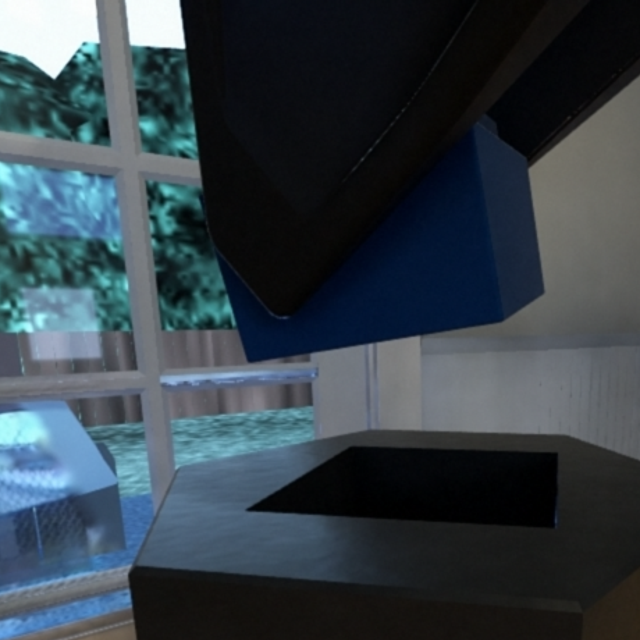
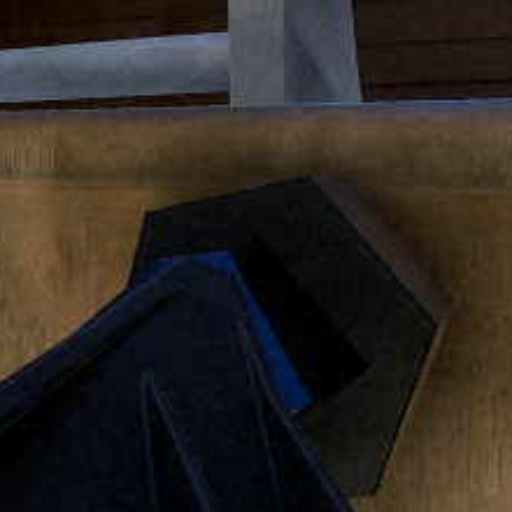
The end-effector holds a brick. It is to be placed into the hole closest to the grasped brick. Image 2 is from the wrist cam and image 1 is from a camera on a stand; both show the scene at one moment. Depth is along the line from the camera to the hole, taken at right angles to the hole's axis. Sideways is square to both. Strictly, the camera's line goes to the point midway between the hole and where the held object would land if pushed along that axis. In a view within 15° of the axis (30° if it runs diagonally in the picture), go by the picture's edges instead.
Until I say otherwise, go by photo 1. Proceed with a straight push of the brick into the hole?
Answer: No. Tilt the brick's back end 10.6° to the right and 4.2° away from the viewer, pivoting on its leading end. Twist it 6.8° anticlockwise, as seen from its back end. Shift the brick 1.7 mm to the right and 1.7 mm toward the viewer. Then guide it straight in.

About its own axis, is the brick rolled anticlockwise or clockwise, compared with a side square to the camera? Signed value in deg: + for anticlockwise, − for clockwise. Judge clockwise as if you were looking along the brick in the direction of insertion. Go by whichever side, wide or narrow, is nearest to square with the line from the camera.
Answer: -21.4
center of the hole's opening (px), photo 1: (428, 476)
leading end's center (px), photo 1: (413, 324)
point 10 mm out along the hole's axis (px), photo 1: (427, 407)
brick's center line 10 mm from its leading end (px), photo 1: (398, 249)
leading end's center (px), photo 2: (211, 364)
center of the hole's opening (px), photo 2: (254, 350)
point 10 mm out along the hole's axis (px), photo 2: (236, 361)
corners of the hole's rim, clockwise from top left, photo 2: (152, 335), (259, 233), (370, 366), (250, 460)
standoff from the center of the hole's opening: 21.2 mm
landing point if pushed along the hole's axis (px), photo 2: (252, 339)
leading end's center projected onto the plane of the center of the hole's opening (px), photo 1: (416, 473)

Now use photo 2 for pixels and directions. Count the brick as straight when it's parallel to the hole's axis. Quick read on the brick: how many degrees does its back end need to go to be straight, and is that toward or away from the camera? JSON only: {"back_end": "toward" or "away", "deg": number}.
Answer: {"back_end": "toward", "deg": 7.9}

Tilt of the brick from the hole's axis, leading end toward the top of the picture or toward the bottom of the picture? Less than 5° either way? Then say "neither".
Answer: down

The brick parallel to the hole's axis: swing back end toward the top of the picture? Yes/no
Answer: no
